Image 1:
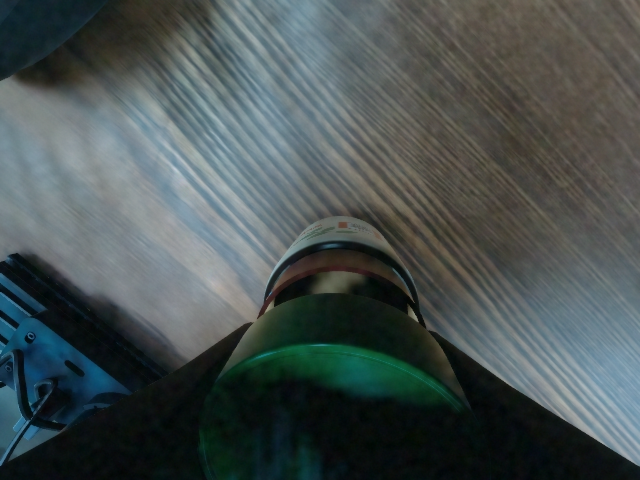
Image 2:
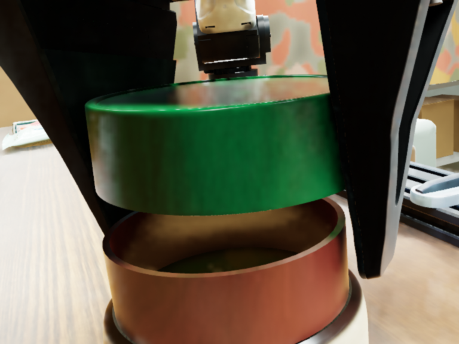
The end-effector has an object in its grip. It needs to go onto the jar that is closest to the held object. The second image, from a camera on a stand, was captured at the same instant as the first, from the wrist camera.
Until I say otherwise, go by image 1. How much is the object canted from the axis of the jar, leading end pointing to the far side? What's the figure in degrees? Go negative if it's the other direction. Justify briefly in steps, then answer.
If it were straight, the object would be seen about 46° from end-on
It's seen about 47° from end-on
Its tail end leans 47 - 46 = 1° to the far side, so its leading end points to the near side
Answer: -1

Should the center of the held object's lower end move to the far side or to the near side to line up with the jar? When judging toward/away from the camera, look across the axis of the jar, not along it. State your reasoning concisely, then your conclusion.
Image 1: leading end at (337, 393), jar at (338, 347)
Image 2: leading end at (230, 169), jar at (223, 220)
Let g be the gap along the axis, d the offset away from image 1's camera, and s the offset to the right in image 1
s ≈ 0.1 mm
In image 1 it looks 12.7 mm out along the axis: 0.61 g + 0.79 d = 12.7
In image 2 it looks 12.7 mm out along the axis: 0.94 g + 0.31 d + 0.16 s = 12.7
Solving: g = 11.0 mm, d = 7.6 mm
Answer: near side

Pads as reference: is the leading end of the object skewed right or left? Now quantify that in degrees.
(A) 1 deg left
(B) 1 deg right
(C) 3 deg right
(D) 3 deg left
C

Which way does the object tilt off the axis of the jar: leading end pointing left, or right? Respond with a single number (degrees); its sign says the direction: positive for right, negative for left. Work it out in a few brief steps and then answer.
Leading end at (337, 393)
20 mm back along its center line: (333, 467)
If it were straight, that would be at (335, 467)
The difference has a component of 2.4 px left
At about 4.43 px/mm, that's 2.4 / 4.43 = 0.5 mm
Its tail end leans asin(0.5 / 20) = 1° that way, so its leading end points right
Answer: 1
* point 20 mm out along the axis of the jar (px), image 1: (337, 398)
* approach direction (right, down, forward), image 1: [0.09, -0.25, 0.96]
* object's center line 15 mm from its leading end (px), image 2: (225, 111)
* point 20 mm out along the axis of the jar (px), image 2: (214, 142)
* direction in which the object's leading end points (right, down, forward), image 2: [0.08, 0.96, 0.26]
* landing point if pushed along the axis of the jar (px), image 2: (235, 210)
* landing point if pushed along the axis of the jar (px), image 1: (338, 366)
